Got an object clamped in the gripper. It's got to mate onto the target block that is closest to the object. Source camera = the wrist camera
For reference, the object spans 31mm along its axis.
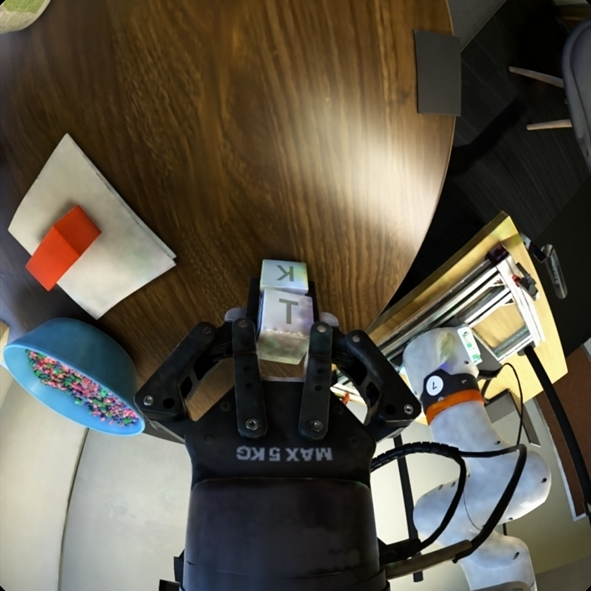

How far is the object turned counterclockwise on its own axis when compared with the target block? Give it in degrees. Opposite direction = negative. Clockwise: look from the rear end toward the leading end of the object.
-11
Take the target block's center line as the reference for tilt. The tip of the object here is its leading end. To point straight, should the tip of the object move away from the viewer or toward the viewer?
away
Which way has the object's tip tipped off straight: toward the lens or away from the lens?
Toward the lens, by 4°.
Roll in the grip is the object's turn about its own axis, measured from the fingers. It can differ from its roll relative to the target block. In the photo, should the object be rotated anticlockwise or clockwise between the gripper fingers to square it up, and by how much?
It should be rotated 11° anticlockwise between the fingers.
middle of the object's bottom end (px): (282, 307)
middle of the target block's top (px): (282, 304)
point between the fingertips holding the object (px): (282, 289)
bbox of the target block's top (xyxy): [258, 285, 308, 322]
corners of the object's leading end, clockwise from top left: (264, 286), (312, 296), (297, 326), (254, 318)
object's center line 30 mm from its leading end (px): (281, 347)
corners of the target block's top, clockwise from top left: (259, 285), (308, 289), (302, 322), (258, 318)
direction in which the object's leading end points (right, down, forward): [-0.01, -0.72, 0.70]
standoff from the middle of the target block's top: 3.0 mm
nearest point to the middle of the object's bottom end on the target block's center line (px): (282, 308)
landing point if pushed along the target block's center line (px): (282, 304)
